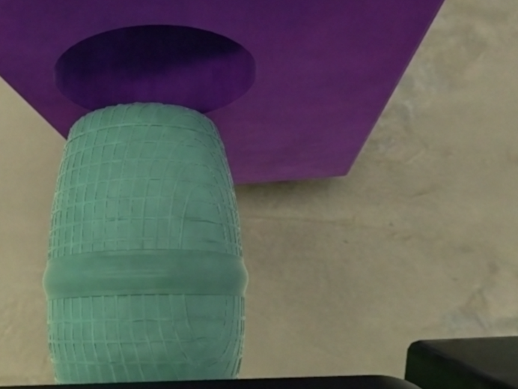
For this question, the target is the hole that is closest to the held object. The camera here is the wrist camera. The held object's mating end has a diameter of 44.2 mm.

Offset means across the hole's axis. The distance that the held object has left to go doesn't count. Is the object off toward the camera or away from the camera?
away from the camera
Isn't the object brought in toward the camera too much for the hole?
No
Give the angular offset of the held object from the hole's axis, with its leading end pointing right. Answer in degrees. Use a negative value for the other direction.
0
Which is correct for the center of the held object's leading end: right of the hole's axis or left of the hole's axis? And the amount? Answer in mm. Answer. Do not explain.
Left, 3 mm
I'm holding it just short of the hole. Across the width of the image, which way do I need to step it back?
To the right.
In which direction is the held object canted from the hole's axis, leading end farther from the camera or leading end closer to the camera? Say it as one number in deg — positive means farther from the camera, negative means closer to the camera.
-1
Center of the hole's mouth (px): (155, 81)
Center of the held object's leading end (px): (144, 125)
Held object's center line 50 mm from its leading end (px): (146, 336)
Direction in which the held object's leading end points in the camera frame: [-0.02, -0.97, 0.24]
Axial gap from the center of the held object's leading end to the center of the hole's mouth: 9 mm
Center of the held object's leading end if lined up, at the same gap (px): (156, 114)
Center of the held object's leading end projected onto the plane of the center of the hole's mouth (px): (143, 92)
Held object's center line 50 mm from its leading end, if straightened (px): (147, 336)
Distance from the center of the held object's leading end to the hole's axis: 7 mm
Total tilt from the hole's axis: 1 deg
